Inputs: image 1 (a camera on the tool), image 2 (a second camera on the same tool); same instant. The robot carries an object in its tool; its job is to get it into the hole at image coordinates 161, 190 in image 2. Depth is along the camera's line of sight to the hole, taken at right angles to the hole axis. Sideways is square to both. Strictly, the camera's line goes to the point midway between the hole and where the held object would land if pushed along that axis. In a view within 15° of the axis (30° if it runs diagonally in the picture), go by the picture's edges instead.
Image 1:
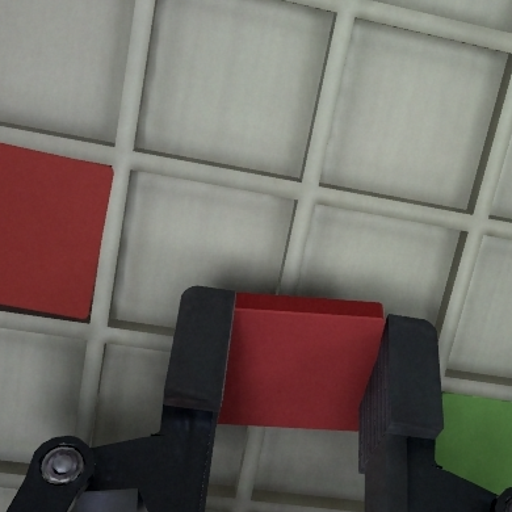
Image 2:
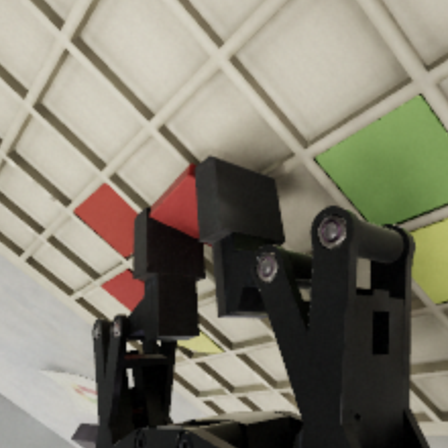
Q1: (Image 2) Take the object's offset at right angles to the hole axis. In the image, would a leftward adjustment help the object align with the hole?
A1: Yes

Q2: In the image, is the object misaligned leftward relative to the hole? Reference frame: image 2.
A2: No

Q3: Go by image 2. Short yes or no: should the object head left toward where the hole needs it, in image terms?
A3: Yes

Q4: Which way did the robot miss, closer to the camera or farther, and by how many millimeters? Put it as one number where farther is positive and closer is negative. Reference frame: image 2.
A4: -13.9 mm

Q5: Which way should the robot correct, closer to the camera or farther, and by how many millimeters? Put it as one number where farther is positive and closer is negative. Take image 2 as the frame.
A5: +13.9 mm

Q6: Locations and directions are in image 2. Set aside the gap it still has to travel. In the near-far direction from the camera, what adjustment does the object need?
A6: Move it farther from the camera.

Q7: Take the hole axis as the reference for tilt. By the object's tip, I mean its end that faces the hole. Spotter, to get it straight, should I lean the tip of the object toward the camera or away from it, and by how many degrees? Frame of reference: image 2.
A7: Away from the camera, 5.8°

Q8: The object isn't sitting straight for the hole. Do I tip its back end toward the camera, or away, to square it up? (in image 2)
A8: Toward

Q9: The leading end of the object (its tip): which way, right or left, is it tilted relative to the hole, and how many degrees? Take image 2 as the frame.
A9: Left, 20.0°

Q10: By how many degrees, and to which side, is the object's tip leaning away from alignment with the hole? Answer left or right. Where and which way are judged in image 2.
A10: 20.0 degrees, left

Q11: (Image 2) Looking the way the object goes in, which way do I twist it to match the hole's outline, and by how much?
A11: Clockwise, 7.3°
